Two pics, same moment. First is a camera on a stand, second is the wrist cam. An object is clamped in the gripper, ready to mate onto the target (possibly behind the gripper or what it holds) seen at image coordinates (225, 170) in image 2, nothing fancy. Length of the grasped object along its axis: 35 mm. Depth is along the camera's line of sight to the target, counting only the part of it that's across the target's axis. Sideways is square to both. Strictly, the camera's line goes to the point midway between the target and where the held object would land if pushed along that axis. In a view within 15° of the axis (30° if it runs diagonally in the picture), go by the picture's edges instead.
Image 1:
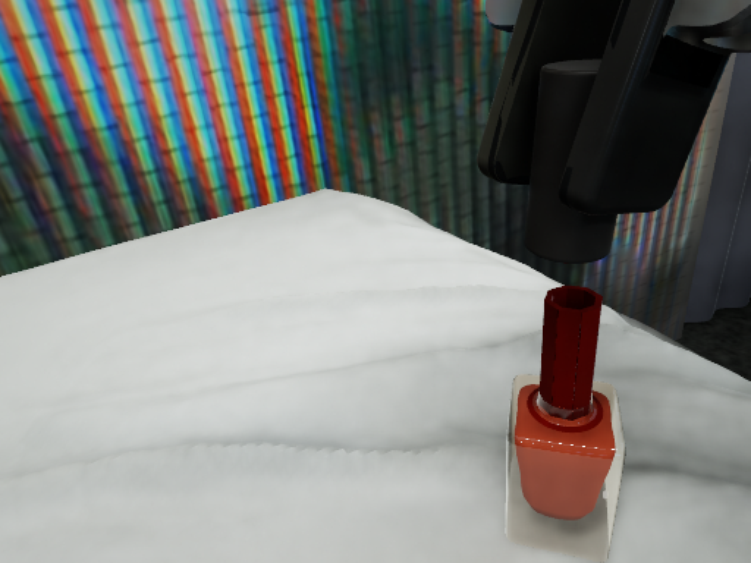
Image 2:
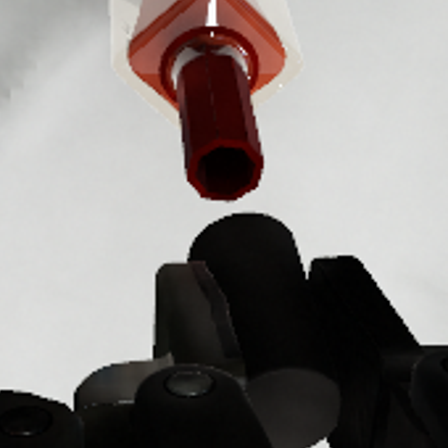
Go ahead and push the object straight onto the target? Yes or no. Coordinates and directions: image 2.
No. Tilt the object's back end 3 deg left, pivoting on its leading end. Shift the object 5.4 mm toward the camera. Then slide it straight on.
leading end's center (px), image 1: [566, 245]
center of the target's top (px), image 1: [573, 298]
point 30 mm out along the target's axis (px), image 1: [584, 168]
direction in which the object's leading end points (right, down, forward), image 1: [0.06, 0.87, 0.49]
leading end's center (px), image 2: [242, 256]
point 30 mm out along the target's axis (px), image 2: [243, 293]
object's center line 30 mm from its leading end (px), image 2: [275, 391]
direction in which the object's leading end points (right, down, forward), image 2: [-0.02, -0.46, 0.89]
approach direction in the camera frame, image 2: [0.03, -0.49, 0.87]
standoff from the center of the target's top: 15.2 mm
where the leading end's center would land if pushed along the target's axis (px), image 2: [232, 197]
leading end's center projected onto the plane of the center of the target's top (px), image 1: [561, 308]
